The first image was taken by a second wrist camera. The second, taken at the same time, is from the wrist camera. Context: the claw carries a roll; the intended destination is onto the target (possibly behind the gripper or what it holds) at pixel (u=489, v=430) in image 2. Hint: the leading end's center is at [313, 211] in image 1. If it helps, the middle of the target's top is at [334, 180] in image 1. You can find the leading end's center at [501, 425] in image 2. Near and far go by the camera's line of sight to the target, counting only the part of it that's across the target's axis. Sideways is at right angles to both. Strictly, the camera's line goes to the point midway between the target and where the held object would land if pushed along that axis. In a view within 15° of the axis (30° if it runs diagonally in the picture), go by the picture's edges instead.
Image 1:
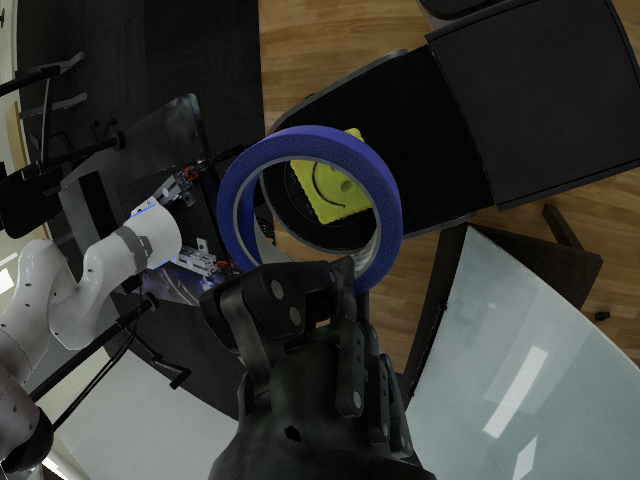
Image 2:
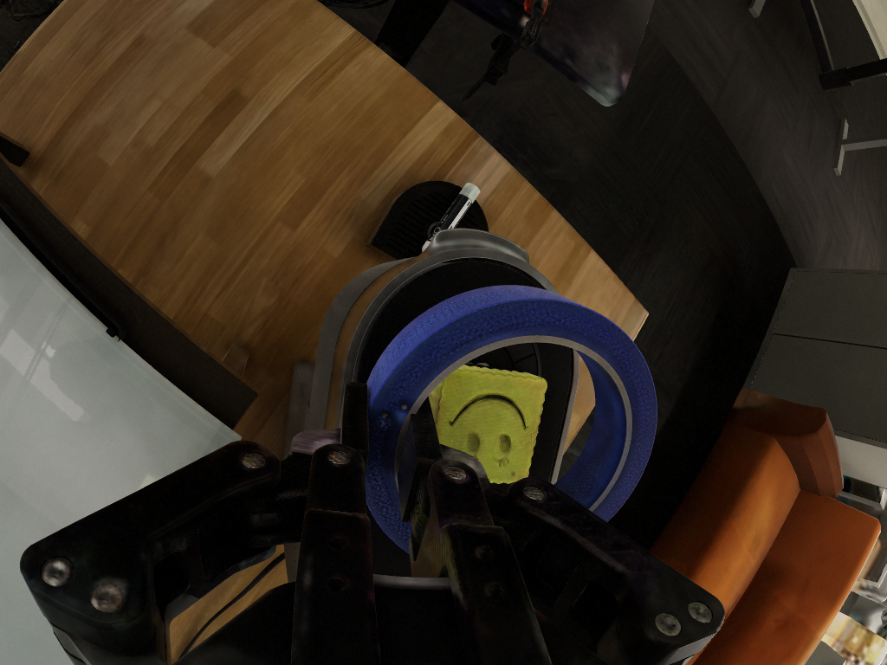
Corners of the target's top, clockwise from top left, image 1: [287, 160], [349, 127], [385, 203], [321, 226]
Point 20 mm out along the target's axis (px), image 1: [321, 189]
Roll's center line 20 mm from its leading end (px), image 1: [305, 226]
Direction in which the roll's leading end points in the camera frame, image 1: [0.20, -0.50, 0.84]
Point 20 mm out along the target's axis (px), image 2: [512, 445]
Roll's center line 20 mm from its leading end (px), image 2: [518, 452]
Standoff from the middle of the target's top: 24.5 mm
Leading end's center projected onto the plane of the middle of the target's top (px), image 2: [473, 408]
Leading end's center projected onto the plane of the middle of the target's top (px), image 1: [330, 198]
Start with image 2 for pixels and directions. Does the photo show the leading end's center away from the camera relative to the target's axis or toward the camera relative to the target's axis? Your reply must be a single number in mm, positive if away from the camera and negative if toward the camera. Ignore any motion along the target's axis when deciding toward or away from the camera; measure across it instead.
-12.4
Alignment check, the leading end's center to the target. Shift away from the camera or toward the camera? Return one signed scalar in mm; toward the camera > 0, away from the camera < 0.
-12.4
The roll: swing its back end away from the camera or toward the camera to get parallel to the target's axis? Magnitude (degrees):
Away, 4°
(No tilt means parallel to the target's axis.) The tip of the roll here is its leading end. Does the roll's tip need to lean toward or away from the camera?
It needs to lean toward the camera.
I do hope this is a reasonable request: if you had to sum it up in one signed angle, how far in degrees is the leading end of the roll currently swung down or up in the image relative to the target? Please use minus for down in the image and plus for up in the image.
+14°
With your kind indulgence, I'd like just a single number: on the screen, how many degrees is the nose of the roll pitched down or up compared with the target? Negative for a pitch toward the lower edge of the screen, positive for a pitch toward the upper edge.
+14°
